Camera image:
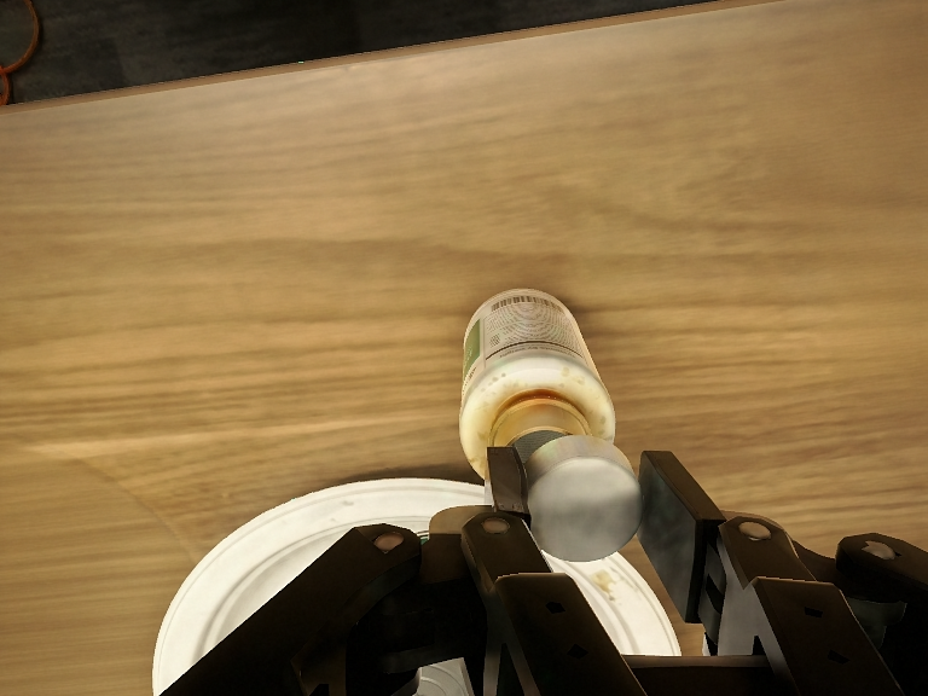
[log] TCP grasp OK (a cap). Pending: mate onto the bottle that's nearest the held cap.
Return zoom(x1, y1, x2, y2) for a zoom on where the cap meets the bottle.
zoom(410, 350, 660, 600)
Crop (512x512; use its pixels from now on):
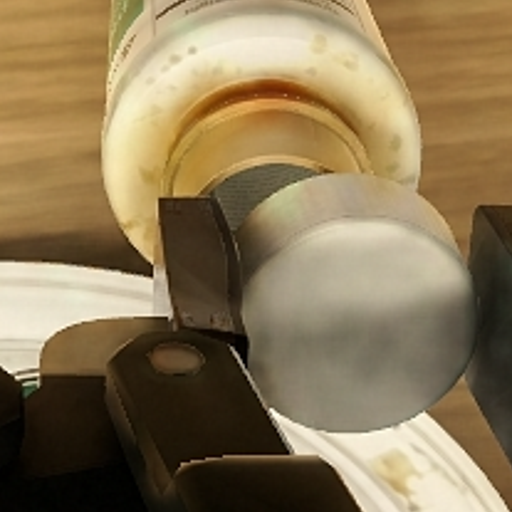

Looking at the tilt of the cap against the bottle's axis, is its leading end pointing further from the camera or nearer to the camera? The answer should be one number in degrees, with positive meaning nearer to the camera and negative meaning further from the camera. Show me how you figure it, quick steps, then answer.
If it were straight, the cap would be seen about 31° from end-on
It's seen about 31° from end-on
Its rear end leans 31 - 31 = 0°
Final answer: 0

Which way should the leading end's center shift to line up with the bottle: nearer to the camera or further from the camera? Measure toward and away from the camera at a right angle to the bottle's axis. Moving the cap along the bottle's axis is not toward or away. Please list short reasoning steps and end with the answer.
Leading end at [338, 280], bottle at [276, 240]
Gap along the axis ≈ 5.8 mm
Pushed straight on, it lands at [332, 255]
Its miss has a component of 25.1 px further from the camera
Scale that way ≈ 7.48 px/mm
Offset = 25.1 / 7.48 = 3.4 mm
Final answer: Nearer

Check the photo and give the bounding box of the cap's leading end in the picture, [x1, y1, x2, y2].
[217, 169, 458, 386]

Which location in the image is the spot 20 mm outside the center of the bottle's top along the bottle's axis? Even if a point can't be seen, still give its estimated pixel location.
[292, 333]

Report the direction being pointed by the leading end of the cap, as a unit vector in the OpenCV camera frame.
[-0.04, -0.30, 0.95]

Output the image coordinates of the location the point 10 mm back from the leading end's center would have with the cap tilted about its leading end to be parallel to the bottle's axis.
[350, 328]

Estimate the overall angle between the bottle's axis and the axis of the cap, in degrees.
4°
